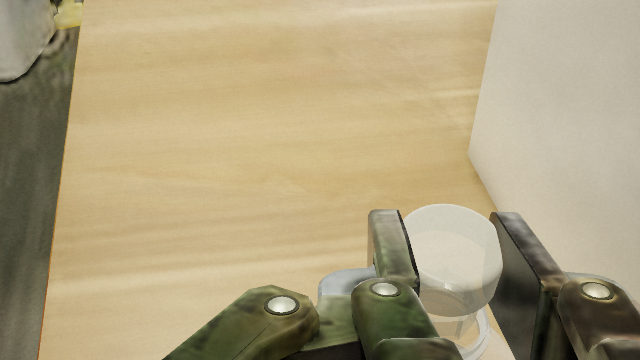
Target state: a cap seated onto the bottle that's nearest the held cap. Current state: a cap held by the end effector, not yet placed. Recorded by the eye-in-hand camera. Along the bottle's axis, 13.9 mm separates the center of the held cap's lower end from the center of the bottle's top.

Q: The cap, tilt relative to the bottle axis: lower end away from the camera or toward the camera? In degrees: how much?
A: away, 5 deg
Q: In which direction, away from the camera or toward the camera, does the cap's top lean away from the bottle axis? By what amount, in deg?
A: toward, 5 deg
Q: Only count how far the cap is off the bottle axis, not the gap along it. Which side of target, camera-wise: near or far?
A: Near.
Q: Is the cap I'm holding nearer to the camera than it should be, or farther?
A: It's nearer than it should be.
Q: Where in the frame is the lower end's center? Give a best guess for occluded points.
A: (443, 271)
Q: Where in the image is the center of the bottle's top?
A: (440, 292)
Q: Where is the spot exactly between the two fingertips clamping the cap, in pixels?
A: (440, 244)
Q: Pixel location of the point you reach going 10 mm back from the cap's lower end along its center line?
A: (450, 245)
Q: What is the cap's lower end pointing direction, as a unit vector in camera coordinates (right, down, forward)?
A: [-0.02, 0.70, 0.72]
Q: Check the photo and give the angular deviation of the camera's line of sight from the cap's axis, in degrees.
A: 38 deg
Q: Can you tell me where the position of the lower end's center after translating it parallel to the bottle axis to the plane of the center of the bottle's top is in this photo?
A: (436, 308)
